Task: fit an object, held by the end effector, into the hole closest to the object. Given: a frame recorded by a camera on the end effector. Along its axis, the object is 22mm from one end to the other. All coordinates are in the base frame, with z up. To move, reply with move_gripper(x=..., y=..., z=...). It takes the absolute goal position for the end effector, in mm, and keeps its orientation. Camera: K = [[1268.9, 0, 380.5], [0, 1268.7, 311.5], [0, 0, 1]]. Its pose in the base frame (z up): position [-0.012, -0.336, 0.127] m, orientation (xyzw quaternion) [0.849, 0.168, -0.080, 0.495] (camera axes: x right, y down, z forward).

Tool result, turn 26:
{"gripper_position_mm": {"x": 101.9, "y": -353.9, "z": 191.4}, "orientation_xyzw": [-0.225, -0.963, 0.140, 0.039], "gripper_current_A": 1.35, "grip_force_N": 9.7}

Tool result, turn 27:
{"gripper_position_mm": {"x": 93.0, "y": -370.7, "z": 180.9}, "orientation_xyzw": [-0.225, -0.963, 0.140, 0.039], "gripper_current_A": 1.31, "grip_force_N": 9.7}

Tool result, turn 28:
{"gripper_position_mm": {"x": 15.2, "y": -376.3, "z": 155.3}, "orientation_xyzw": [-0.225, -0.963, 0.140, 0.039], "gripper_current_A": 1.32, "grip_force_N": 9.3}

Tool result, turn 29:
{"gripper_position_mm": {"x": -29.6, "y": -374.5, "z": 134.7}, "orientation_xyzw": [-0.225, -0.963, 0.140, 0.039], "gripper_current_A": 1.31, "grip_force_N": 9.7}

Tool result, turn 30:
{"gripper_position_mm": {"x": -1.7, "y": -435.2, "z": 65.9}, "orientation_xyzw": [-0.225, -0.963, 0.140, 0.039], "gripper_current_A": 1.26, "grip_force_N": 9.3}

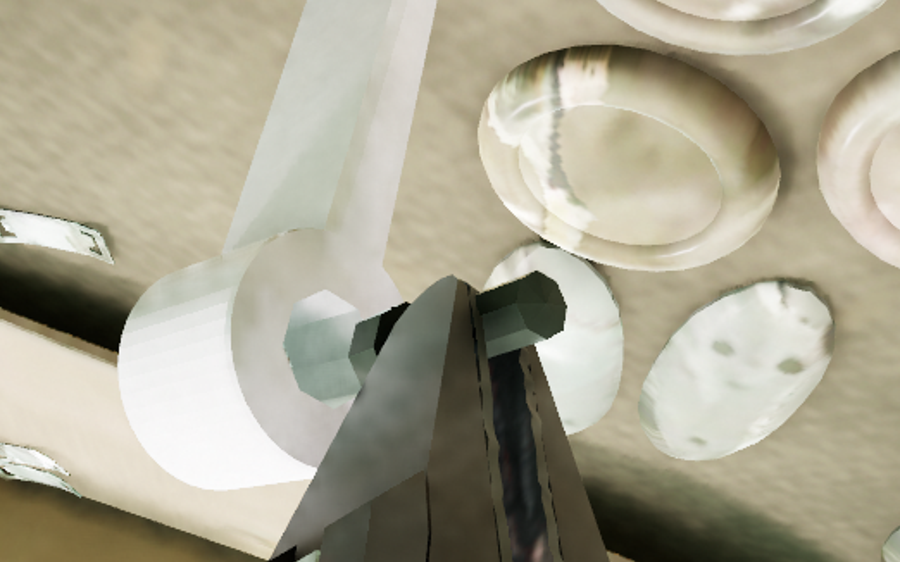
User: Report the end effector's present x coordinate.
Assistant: -1.7 mm
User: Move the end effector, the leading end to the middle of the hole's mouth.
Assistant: move_gripper(x=-7.1, y=-440.1, z=64.7)
